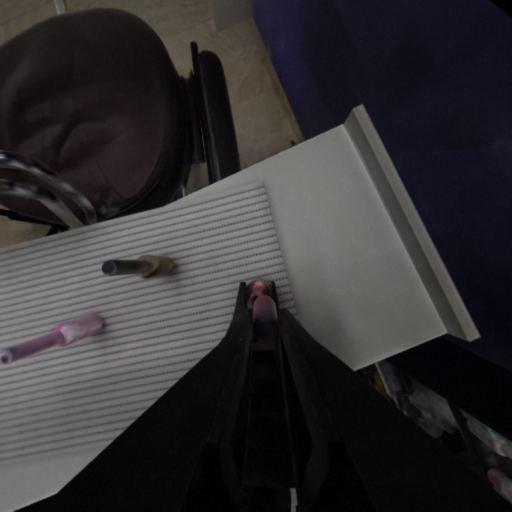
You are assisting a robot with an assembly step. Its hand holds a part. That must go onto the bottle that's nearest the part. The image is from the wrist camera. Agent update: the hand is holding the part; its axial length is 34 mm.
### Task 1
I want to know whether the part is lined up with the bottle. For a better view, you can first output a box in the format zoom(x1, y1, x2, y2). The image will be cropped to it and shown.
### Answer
zoom(220, 250, 320, 350)
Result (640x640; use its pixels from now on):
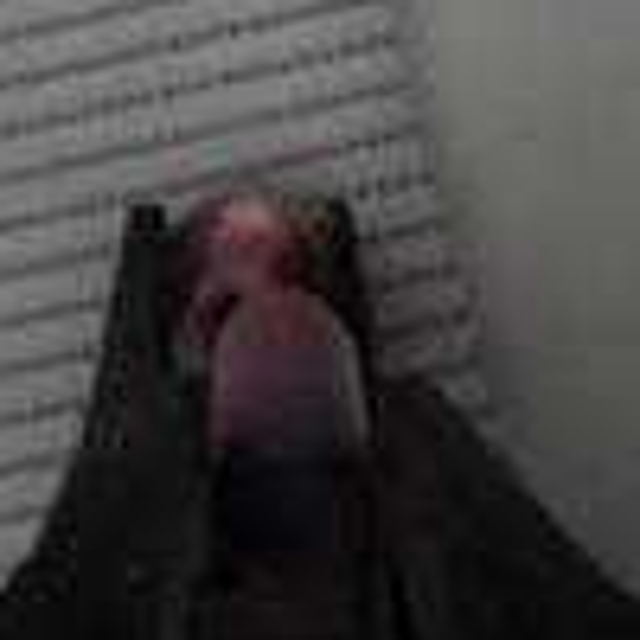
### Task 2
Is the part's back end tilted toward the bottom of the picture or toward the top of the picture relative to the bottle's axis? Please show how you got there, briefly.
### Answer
Leading end at x=284, y=353
30 mm back along its center line: x=292, y=500
If it were straight, that would be at x=286, y=445
The difference has a component of 56.1 px toward the bottom of the picture
At about 11.6 px/mm, that's 56.1 / 11.6 = 4.8 mm
Its back end leans asin(4.8 / 30) = 9° that way, so its leading end points toward the top of the picture
So: down
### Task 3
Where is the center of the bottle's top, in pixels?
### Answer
x=230, y=329
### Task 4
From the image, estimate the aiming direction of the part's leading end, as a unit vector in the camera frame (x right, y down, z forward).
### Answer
[0.03, -0.12, 0.99]
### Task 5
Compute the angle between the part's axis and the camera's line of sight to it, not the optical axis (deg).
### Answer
24
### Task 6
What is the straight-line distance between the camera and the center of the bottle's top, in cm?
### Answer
14.0 cm
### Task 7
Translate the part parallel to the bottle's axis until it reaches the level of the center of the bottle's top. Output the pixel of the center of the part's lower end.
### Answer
x=284, y=322
